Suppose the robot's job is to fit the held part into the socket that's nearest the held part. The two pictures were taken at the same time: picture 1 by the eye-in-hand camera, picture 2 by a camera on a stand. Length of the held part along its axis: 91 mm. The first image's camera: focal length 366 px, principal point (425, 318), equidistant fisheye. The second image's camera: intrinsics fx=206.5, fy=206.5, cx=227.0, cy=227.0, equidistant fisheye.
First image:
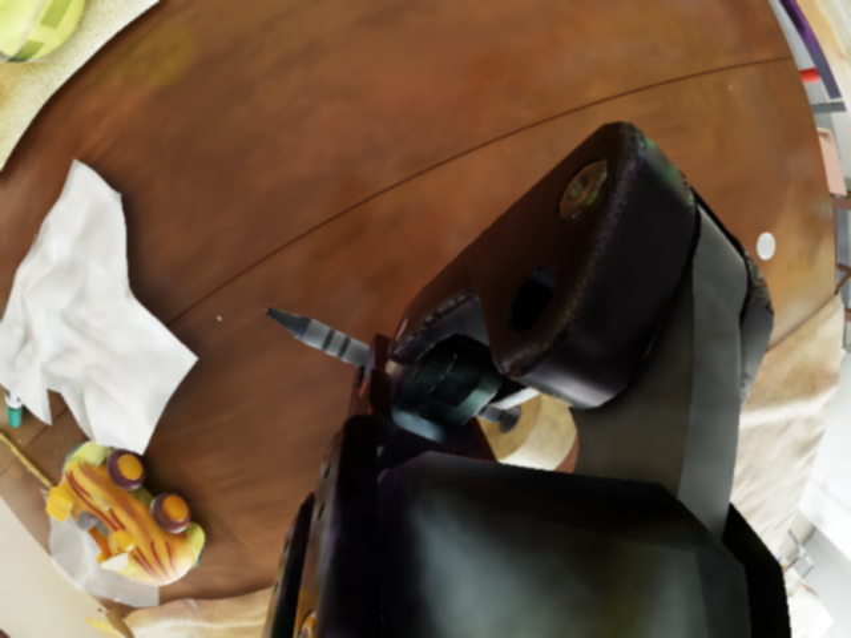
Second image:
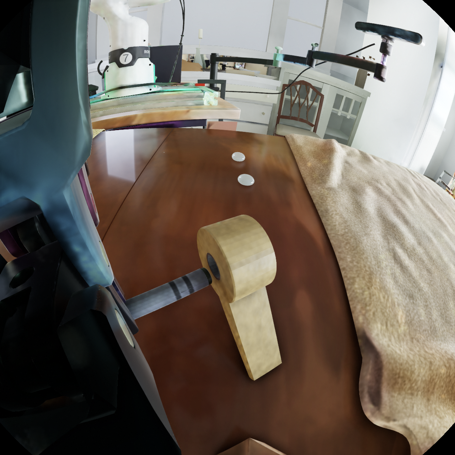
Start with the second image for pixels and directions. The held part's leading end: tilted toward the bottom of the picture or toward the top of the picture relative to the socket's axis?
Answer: Up
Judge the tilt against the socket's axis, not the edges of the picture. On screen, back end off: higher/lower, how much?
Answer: Lower, 3°
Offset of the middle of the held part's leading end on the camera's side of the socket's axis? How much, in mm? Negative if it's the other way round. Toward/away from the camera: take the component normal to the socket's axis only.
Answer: -1.4
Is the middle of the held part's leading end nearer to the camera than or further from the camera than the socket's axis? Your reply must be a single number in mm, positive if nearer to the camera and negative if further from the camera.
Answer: -1.4
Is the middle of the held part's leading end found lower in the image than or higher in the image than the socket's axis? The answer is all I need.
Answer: Lower
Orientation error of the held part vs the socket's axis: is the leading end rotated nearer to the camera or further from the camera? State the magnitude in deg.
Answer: Further, 5°
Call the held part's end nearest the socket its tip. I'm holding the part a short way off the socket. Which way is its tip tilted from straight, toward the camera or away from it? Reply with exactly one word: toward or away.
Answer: away
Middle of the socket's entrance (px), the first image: (510, 418)
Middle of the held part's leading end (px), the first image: (500, 415)
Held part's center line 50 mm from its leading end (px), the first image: (379, 363)
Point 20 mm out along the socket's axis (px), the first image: (468, 395)
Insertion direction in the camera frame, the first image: [0.83, 0.52, 0.21]
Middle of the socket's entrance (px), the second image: (213, 266)
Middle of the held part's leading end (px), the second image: (208, 275)
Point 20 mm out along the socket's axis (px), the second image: (166, 284)
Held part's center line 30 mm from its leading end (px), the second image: (139, 305)
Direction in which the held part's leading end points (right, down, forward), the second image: [0.81, -0.31, 0.50]
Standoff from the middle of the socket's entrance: 3.0 mm
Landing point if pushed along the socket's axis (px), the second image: (214, 272)
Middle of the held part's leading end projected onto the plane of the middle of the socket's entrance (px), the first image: (506, 418)
